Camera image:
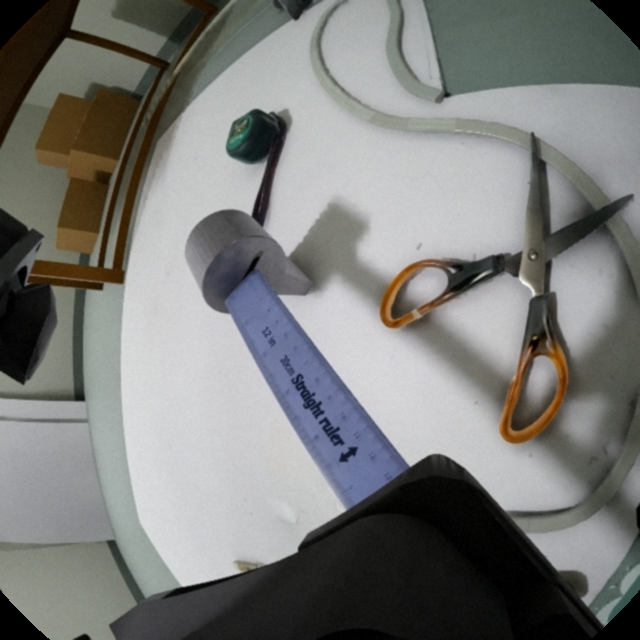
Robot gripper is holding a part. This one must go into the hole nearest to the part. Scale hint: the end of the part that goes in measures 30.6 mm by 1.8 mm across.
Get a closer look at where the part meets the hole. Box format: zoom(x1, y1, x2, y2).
zoom(170, 220, 350, 400)
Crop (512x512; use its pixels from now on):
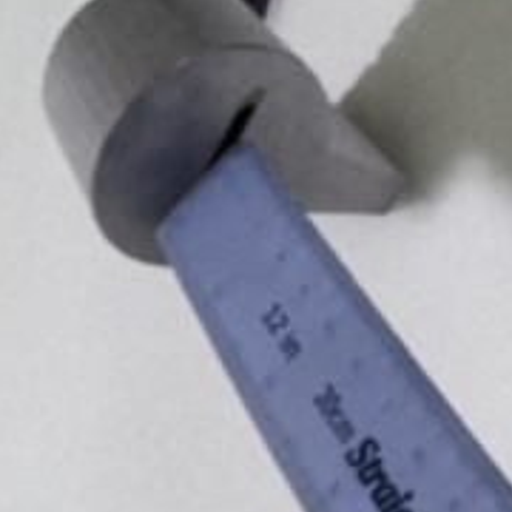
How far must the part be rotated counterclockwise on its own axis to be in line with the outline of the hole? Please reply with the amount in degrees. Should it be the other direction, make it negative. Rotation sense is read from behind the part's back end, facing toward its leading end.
20
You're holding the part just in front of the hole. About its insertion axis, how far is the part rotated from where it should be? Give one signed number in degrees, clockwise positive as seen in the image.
+20°
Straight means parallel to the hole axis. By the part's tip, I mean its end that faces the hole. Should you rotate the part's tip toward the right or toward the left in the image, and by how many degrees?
Toward the left, 2°
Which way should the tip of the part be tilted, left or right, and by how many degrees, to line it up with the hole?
Left, 2 degrees
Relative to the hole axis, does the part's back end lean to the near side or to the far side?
near side
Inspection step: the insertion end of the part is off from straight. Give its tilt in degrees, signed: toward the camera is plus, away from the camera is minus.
-5°
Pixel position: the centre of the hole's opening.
(217, 165)
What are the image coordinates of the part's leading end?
(198, 183)
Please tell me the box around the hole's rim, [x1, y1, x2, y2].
[186, 103, 254, 224]
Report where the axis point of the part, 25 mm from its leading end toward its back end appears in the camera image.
(239, 250)
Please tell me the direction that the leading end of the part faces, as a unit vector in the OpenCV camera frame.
[-0.52, -0.62, 0.59]
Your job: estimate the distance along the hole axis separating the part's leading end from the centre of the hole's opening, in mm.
1.0 mm
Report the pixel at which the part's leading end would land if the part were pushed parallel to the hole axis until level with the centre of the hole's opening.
(197, 181)
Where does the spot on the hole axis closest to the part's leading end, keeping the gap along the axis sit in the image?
(218, 168)
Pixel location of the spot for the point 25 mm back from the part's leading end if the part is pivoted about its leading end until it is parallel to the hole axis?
(247, 254)
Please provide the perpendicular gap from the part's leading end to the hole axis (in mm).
5.7 mm
